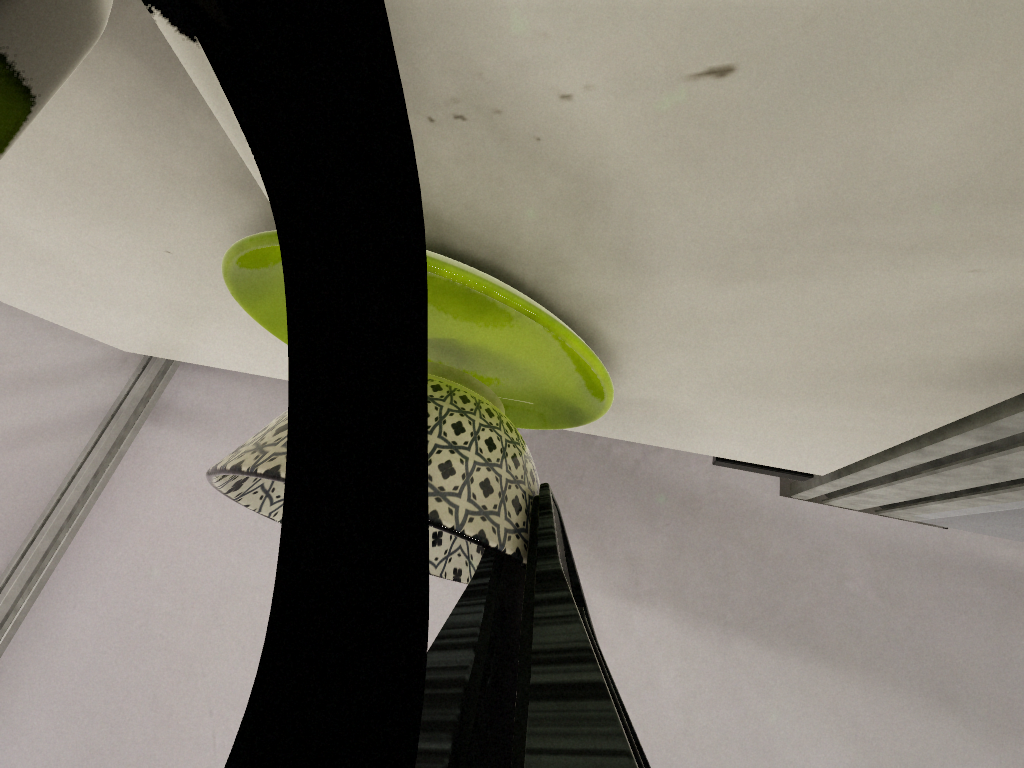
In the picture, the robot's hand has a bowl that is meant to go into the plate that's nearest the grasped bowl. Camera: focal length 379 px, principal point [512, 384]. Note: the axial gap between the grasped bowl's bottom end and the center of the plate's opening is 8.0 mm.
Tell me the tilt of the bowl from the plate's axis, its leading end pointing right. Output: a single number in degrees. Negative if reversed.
3.7
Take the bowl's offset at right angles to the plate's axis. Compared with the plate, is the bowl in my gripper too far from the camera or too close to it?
It's too far from the camera.
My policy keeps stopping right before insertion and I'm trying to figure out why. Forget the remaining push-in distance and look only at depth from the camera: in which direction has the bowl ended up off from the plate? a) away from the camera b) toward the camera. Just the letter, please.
a
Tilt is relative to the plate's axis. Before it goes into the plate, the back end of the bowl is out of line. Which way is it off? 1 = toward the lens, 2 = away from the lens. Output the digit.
1
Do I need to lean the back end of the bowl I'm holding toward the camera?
No.
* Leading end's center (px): [446, 399]
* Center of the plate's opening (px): [428, 370]
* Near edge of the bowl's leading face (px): [460, 368]
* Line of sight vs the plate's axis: 72.5°
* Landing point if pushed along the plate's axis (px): [451, 382]
